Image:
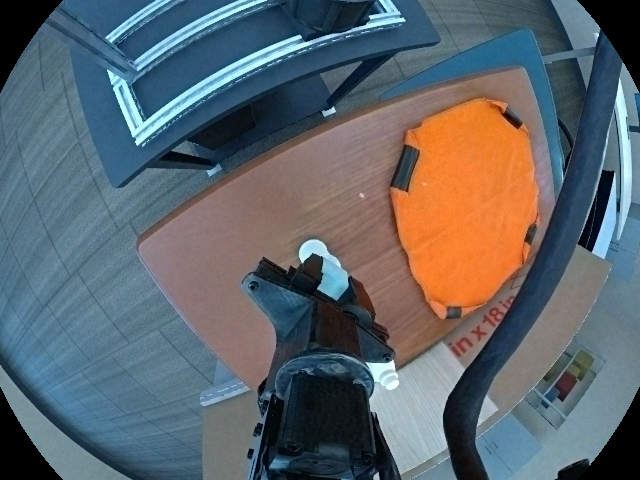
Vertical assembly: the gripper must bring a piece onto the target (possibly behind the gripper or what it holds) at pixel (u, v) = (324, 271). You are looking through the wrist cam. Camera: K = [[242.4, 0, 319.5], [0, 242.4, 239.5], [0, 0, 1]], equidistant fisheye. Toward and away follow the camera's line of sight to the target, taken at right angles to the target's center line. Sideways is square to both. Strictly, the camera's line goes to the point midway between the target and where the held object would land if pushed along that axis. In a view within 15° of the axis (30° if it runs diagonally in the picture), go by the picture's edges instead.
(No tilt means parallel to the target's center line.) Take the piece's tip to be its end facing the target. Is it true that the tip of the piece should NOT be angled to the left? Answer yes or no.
no
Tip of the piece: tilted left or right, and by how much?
Right by 15°
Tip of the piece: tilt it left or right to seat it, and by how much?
Left by 15°
